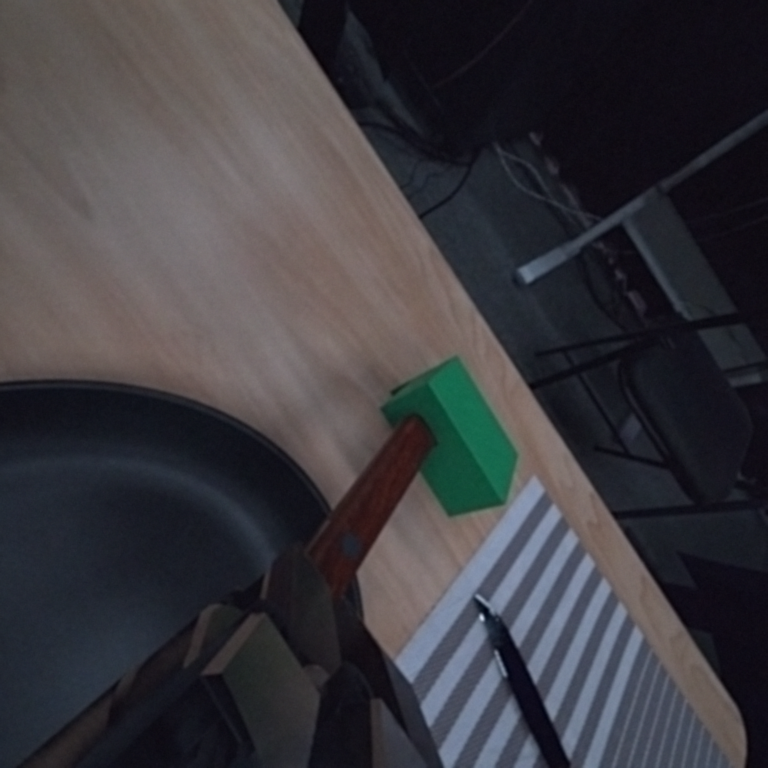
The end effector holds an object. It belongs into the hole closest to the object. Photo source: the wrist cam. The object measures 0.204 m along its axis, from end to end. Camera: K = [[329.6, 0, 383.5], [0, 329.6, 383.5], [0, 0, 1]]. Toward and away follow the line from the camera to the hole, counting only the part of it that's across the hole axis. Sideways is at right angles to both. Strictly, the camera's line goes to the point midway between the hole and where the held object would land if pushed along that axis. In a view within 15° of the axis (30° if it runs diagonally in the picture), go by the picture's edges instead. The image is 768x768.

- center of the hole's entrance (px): [418, 432]
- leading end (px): [418, 429]
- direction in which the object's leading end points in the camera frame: [0.45, -0.44, 0.78]
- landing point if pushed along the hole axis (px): [419, 428]
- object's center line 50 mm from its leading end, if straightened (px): [356, 503]
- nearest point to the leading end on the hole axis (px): [417, 433]
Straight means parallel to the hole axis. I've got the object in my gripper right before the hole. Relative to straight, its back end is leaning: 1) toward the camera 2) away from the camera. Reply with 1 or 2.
2
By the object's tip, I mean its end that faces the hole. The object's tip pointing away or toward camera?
toward
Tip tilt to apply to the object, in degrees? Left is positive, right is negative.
-3.5°
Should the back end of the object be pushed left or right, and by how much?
Left, 3.5°
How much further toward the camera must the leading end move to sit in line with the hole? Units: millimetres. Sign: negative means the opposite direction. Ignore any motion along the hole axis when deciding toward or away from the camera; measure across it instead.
-1.9
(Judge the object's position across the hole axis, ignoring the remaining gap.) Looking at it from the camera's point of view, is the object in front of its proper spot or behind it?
front
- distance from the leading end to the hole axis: 2.0 mm
